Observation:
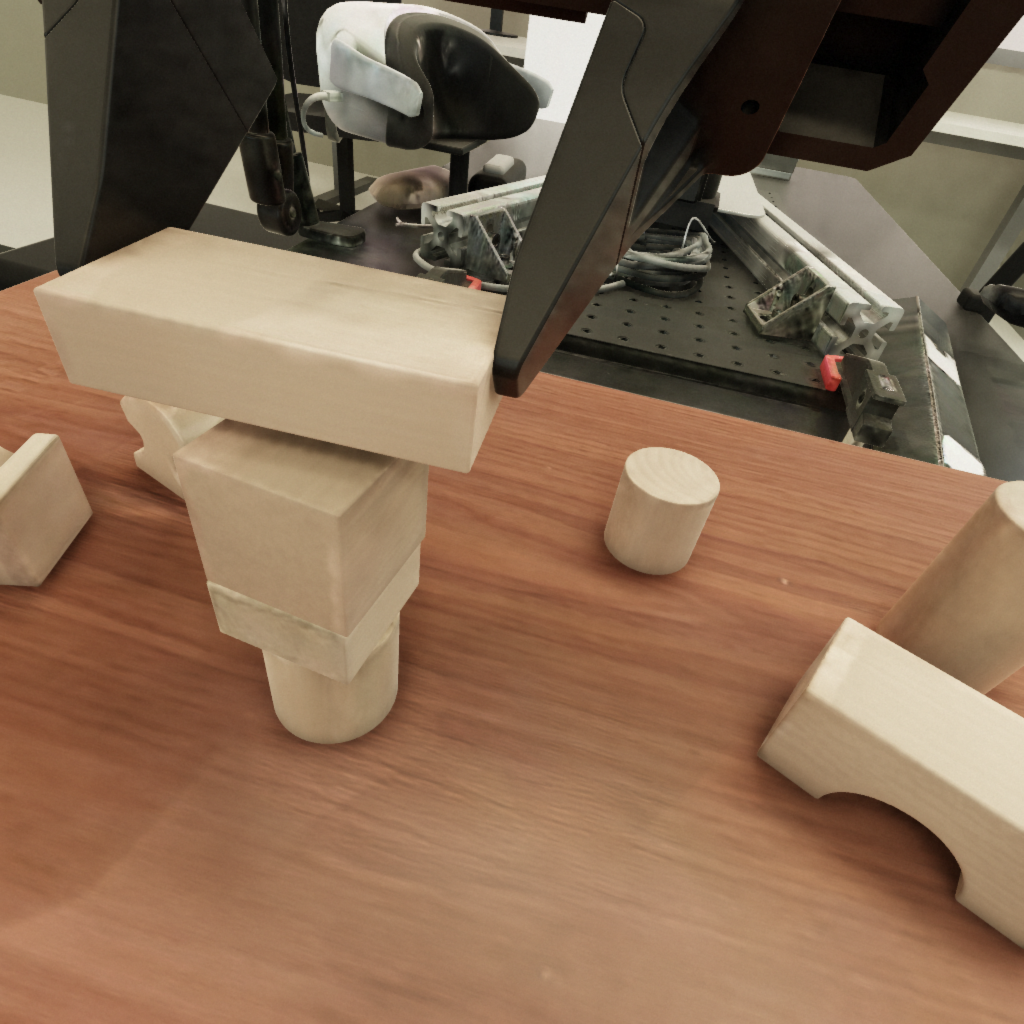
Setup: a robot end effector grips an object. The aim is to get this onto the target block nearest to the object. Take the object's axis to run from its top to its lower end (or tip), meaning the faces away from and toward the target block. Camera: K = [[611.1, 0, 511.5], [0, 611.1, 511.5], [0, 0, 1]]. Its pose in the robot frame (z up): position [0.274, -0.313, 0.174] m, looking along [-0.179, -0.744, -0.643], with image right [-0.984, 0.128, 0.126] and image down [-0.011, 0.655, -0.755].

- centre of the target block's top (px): [312, 435]
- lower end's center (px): [309, 380]
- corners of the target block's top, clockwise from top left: [167, 454], [287, 373], [434, 419], [344, 516]
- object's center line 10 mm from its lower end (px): [303, 321]
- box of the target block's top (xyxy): [167, 373, 434, 516]
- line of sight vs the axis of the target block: 56 degrees
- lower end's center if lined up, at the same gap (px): [307, 390]
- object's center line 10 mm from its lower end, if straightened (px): [303, 320]
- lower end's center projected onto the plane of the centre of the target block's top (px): [314, 425]
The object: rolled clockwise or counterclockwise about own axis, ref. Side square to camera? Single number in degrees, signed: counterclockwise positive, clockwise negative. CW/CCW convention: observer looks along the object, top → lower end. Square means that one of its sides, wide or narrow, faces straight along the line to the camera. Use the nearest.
-29
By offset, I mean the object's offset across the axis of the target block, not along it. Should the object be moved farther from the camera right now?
No
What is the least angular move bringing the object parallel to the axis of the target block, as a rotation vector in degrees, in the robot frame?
[1, 0, 0]
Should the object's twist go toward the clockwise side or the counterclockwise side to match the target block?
clockwise
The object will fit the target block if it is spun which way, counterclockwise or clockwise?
clockwise
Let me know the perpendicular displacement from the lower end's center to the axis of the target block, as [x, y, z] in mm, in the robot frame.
[-0.1, 3.0, 0.0]
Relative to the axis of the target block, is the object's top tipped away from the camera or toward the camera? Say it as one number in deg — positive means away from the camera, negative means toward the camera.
-1
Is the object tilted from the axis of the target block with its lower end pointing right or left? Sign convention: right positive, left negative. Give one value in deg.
+1
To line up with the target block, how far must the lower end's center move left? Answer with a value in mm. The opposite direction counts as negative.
+0.4
